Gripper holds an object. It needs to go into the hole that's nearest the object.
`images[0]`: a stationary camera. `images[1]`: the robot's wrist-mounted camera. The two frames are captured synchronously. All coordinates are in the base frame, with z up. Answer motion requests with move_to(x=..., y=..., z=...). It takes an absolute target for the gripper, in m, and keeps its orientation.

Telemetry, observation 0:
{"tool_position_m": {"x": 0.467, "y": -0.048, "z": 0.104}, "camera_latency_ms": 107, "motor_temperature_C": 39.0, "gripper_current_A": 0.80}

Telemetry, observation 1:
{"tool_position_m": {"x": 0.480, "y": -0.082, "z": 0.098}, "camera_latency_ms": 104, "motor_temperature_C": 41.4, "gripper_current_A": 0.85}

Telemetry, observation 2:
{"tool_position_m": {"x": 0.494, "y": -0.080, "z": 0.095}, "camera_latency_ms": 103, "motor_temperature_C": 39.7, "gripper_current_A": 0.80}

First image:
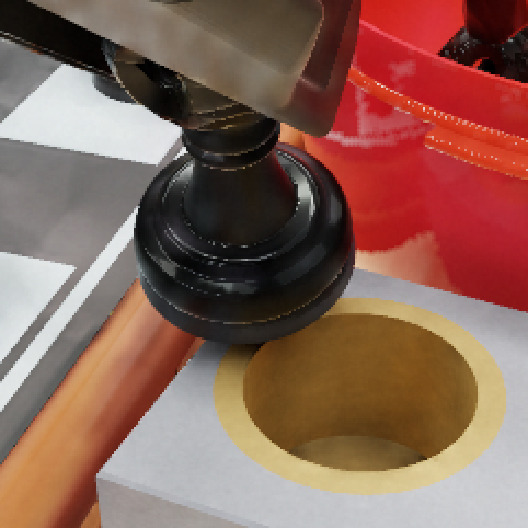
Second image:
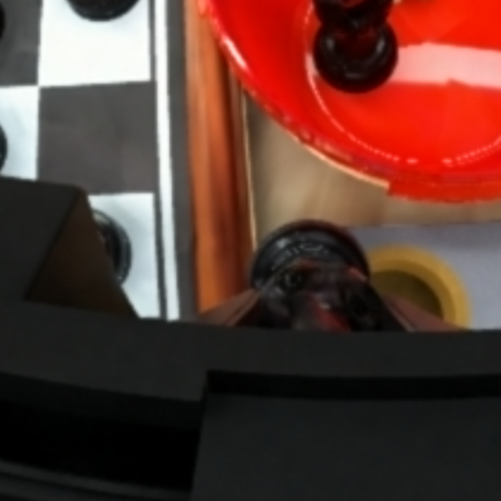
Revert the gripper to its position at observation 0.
move_to(x=0.467, y=-0.048, z=0.104)
